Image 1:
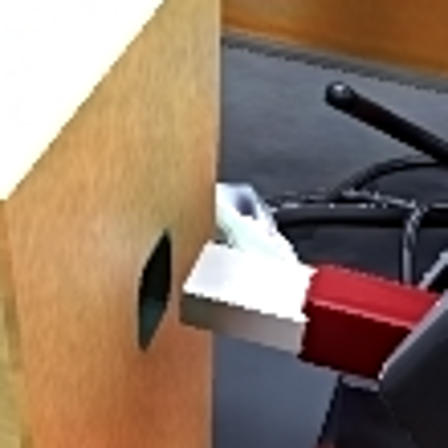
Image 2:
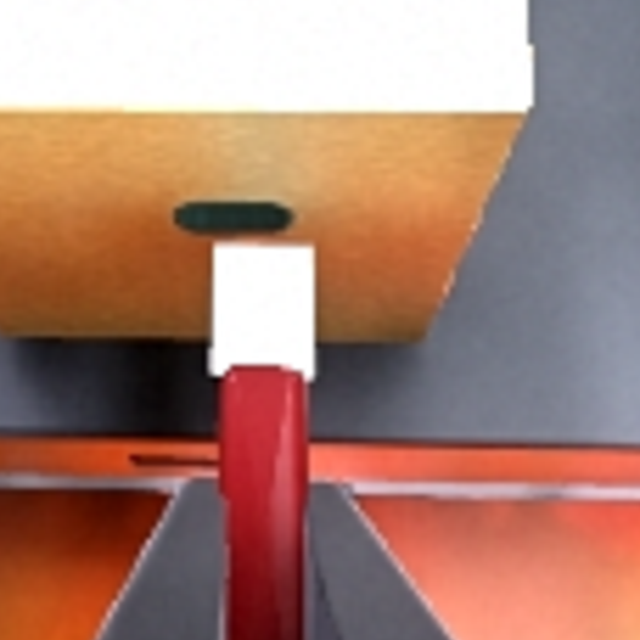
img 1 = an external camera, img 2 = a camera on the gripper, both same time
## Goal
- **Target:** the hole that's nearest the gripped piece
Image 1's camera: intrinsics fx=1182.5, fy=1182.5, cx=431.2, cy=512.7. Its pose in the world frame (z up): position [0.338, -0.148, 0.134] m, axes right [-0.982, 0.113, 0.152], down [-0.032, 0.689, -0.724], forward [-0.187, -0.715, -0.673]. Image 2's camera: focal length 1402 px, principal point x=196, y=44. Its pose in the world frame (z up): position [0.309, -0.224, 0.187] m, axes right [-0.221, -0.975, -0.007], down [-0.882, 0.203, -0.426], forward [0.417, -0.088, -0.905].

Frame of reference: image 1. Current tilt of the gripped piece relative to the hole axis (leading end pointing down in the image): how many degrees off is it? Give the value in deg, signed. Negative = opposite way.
-3.0

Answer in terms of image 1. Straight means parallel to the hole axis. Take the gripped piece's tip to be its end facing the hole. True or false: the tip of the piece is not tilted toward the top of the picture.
False

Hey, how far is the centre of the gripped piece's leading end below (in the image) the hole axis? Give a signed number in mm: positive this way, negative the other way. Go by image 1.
-1

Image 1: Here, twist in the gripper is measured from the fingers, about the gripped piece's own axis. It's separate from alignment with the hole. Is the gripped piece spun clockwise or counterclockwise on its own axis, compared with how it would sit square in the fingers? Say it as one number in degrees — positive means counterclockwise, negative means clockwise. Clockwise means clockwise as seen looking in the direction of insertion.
+1.1

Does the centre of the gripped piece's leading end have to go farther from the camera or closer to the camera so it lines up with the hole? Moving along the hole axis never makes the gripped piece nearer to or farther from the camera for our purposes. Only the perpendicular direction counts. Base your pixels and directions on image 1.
closer

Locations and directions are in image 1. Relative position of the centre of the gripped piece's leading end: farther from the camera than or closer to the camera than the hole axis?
farther

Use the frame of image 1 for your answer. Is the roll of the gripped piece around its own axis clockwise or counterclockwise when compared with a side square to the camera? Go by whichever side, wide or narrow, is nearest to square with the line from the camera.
counterclockwise
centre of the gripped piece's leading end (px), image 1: x=192, y=281
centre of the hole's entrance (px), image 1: x=155, y=289
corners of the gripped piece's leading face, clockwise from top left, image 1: x=207, y=239, x=203, y=274, x=177, y=324, x=180, y=289
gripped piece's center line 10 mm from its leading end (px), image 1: x=307, y=311
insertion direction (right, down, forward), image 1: [-0.98, -0.20, -0.01]
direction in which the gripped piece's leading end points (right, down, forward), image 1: [-0.97, -0.24, -0.05]
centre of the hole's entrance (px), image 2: x=233, y=218
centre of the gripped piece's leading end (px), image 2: x=263, y=248
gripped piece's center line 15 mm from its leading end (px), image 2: x=262, y=441
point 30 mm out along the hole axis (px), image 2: x=229, y=616
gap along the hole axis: 2 mm
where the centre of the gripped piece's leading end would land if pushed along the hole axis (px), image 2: x=263, y=219
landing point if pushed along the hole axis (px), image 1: x=164, y=275

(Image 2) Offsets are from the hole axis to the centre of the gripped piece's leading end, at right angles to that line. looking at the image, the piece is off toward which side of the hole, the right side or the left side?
the right side
